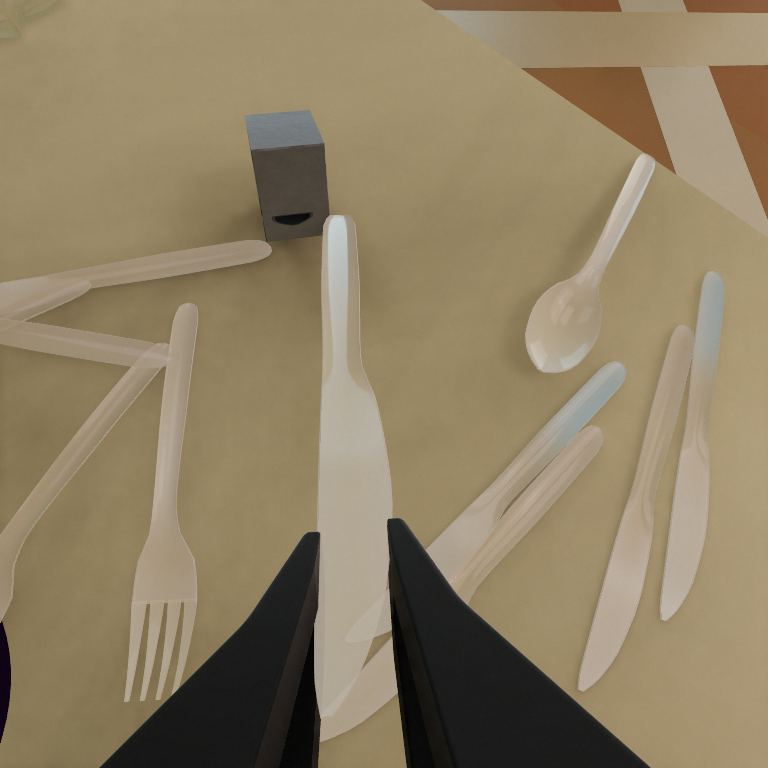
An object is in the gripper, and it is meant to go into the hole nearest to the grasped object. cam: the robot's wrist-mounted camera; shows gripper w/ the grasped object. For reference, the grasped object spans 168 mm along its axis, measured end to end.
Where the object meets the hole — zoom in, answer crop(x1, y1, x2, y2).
crop(240, 150, 440, 350)
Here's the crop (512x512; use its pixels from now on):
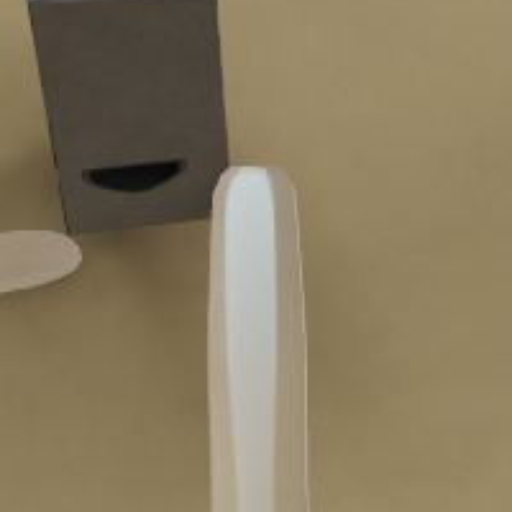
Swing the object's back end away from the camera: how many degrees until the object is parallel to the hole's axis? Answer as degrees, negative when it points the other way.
2.1
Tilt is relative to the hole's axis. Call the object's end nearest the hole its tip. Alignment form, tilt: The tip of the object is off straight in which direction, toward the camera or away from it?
The tip is off straight by 2.1° away from the camera.
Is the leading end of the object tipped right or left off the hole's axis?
right
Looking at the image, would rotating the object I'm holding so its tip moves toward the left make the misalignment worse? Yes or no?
No
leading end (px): [253, 167]
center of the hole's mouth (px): [135, 178]
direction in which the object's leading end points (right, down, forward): [-0.08, -0.69, 0.72]
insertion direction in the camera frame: [-0.24, -0.67, 0.70]
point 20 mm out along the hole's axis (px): [153, 246]
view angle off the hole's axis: 27.1°
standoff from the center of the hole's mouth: 1.1 mm
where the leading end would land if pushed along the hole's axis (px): [252, 163]
